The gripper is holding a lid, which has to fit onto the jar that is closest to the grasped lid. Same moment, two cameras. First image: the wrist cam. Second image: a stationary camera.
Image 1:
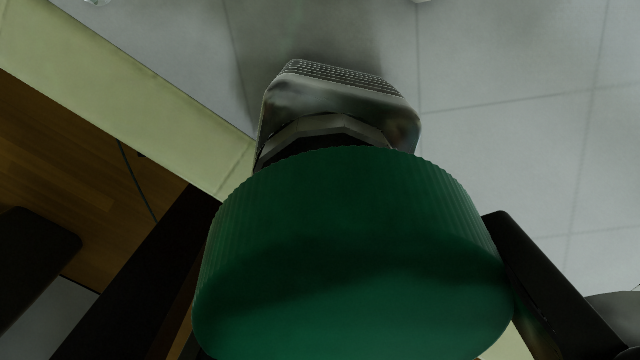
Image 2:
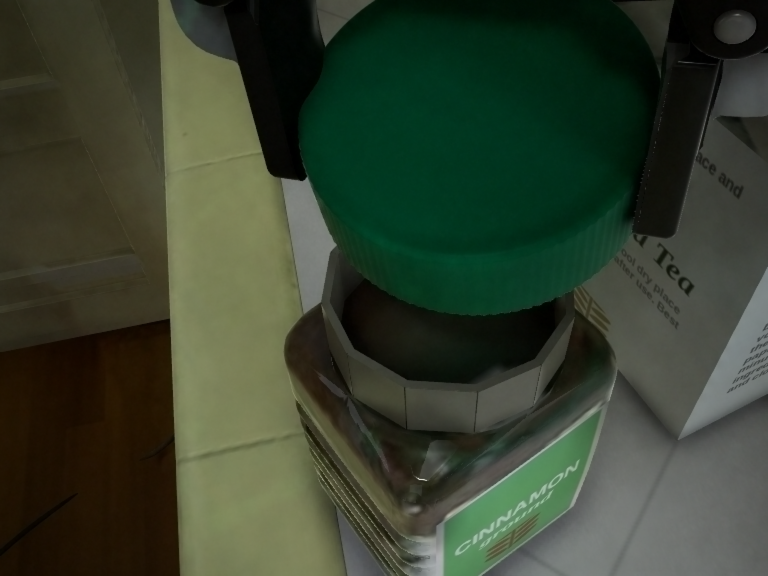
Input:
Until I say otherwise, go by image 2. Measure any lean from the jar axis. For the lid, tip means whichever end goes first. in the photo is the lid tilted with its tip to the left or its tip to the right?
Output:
right
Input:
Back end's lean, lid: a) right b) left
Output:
b
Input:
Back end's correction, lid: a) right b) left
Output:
a
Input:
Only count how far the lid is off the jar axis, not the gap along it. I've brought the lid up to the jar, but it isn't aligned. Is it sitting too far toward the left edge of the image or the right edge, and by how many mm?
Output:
The right edge, 5.7 mm
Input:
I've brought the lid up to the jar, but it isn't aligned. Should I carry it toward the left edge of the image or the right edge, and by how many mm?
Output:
The left edge, 5.7 mm
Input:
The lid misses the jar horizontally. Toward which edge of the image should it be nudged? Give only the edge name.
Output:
left
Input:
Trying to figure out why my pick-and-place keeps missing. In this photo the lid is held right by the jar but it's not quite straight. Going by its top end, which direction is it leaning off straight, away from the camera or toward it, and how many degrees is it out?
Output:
Toward the camera, 13°
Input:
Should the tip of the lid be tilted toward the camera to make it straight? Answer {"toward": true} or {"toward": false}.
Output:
{"toward": true}
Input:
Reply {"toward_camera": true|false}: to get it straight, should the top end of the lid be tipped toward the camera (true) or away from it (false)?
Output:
{"toward_camera": false}
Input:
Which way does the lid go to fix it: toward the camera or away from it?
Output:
Toward the camera, 3.5 mm.
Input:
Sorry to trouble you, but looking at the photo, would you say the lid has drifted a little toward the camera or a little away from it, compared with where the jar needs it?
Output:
away
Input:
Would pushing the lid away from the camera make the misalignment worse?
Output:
Yes
